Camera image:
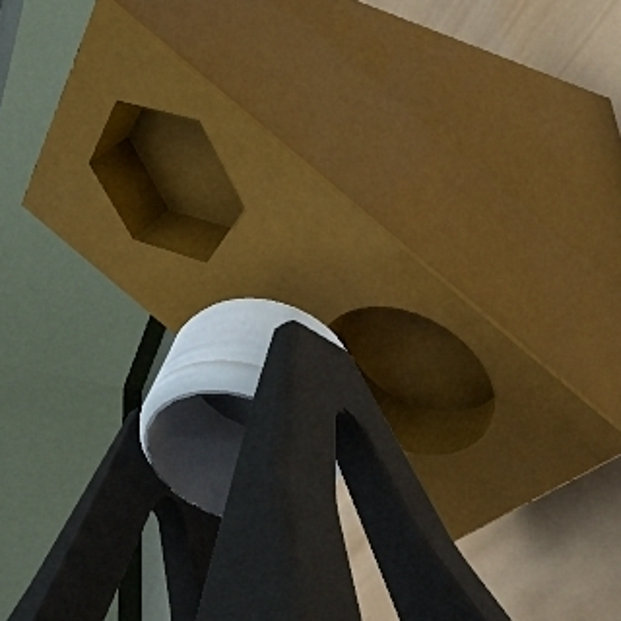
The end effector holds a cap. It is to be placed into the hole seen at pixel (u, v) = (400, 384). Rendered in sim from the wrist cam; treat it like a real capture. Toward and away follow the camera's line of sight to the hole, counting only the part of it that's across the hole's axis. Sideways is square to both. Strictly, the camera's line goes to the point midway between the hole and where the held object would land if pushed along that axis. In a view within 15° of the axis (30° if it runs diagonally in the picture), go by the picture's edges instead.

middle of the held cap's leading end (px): (265, 367)
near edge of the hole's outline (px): (444, 327)
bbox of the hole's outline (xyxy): [316, 306, 495, 455]
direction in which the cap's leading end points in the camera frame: [0.21, -0.57, 0.80]
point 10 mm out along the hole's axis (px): (381, 419)
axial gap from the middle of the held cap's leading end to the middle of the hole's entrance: 16.0 mm
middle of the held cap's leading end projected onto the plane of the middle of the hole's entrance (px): (305, 315)
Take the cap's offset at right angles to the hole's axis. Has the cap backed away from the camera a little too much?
No
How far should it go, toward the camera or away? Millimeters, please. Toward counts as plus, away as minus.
-1.3 mm
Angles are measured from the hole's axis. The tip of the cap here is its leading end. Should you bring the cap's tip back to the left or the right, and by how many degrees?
The right, 14°
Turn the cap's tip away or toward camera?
toward
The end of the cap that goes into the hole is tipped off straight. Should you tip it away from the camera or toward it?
toward
